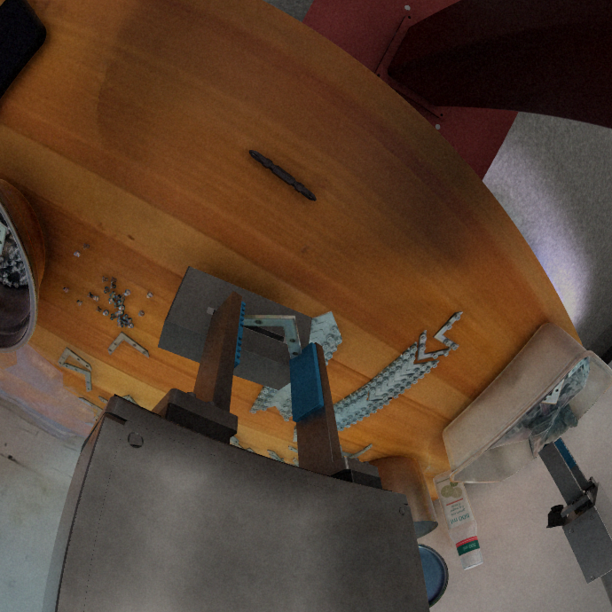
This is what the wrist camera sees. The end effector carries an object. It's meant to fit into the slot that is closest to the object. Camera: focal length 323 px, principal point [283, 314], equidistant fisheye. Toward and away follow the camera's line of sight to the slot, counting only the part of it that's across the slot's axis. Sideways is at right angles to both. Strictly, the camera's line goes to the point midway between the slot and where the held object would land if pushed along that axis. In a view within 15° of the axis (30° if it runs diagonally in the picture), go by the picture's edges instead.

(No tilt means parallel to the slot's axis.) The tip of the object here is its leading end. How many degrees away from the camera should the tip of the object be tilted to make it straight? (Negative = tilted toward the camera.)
6.2°

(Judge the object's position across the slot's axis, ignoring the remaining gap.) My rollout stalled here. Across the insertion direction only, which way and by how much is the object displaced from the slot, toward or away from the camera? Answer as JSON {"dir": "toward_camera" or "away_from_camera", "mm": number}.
{"dir": "toward_camera", "mm": 18}

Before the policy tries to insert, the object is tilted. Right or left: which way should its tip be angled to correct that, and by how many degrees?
Right, 8.0 degrees

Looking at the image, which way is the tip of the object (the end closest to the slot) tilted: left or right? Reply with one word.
left

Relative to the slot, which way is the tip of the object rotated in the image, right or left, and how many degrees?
Left, 8.0 degrees
